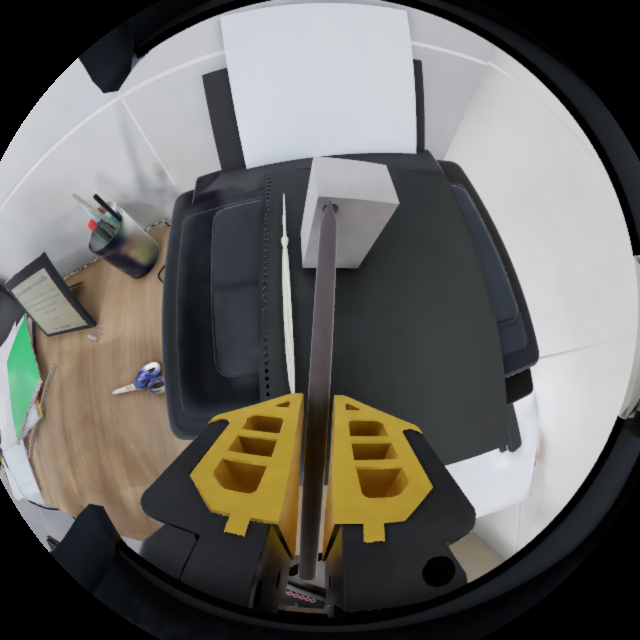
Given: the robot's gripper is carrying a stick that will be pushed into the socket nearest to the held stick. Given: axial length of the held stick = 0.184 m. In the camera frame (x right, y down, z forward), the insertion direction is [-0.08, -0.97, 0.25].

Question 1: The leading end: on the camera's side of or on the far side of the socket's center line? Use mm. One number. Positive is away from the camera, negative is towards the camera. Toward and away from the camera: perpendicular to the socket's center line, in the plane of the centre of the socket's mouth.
-8.7
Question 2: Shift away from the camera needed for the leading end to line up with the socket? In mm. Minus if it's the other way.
8.7
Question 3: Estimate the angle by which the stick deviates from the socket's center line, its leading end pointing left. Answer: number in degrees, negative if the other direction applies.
-8
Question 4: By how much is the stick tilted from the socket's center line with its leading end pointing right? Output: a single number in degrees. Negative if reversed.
8
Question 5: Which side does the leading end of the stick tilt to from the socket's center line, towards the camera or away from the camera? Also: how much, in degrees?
1° away
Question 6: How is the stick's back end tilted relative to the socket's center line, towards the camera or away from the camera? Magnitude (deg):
1° towards
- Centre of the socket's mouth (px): (330, 209)
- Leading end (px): (329, 201)
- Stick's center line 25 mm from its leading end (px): (327, 240)
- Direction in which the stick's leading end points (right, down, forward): [0.06, -0.97, 0.25]
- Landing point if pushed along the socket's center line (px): (329, 198)
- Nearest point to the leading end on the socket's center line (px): (330, 211)
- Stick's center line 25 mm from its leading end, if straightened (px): (335, 240)
